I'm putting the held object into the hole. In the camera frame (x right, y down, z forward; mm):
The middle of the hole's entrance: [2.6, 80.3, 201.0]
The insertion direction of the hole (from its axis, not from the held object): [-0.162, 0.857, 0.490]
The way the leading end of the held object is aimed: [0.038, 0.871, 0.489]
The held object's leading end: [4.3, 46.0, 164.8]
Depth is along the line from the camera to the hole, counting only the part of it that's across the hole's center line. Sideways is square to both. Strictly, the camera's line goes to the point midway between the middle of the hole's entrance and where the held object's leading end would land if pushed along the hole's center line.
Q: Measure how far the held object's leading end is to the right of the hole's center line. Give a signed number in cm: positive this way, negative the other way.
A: -0.29

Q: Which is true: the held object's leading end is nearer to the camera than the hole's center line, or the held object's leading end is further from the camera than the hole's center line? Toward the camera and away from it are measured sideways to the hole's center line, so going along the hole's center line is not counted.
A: Nearer

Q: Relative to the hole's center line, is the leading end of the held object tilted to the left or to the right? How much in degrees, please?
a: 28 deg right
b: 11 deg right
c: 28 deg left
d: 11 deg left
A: b
